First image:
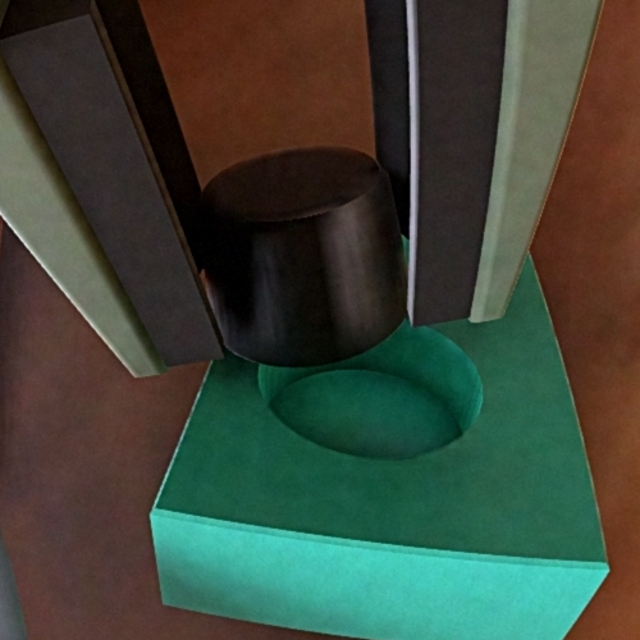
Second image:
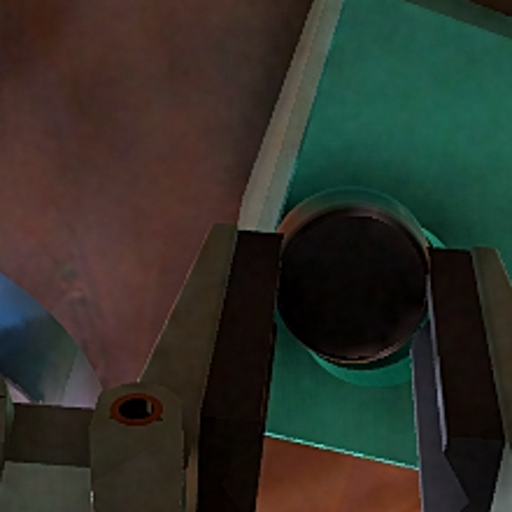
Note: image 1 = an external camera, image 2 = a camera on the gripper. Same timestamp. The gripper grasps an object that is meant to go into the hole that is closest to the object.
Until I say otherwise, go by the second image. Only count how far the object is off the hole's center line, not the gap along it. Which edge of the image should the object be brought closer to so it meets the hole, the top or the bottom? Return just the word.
bottom

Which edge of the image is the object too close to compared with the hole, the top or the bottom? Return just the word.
top

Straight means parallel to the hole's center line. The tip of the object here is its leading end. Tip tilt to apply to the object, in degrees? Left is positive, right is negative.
+10.6°

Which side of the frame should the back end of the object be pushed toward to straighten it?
Right

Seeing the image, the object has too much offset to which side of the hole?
The left

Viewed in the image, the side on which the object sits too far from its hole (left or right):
Left
